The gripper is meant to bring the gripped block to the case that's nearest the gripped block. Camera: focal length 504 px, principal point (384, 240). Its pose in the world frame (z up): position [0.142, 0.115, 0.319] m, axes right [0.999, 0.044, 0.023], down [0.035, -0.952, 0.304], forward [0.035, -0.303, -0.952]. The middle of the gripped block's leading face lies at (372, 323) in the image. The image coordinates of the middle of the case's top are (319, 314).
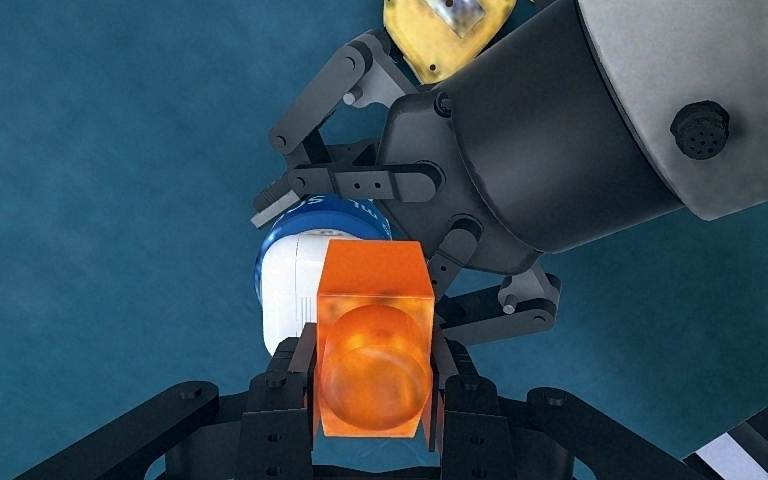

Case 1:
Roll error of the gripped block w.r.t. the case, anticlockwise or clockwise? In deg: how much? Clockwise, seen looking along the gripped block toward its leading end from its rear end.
0°
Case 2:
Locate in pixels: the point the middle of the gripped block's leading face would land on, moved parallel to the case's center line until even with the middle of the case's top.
(372, 308)
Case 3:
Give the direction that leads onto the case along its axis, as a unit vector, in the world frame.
[0.00, 0.00, -1.00]
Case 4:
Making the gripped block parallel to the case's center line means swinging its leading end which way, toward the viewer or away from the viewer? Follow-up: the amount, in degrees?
Away, 2°
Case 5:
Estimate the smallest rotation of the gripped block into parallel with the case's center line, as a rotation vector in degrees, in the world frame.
[-2, 0, 0]
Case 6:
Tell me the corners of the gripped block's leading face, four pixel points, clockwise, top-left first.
(329, 238), (420, 240), (410, 399), (329, 397)
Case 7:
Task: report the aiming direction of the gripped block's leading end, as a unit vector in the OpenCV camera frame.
[-0.02, -0.33, 0.94]
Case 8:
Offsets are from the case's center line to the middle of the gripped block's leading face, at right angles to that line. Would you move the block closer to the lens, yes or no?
No
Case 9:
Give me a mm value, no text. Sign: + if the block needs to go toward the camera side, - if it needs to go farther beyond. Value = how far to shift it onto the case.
-4.7
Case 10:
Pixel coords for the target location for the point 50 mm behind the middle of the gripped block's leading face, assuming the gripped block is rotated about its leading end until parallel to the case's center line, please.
(372, 416)
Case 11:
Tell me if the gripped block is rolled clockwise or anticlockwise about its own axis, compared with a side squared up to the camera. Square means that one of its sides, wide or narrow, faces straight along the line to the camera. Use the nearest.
Clockwise
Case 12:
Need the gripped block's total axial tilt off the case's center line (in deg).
2°
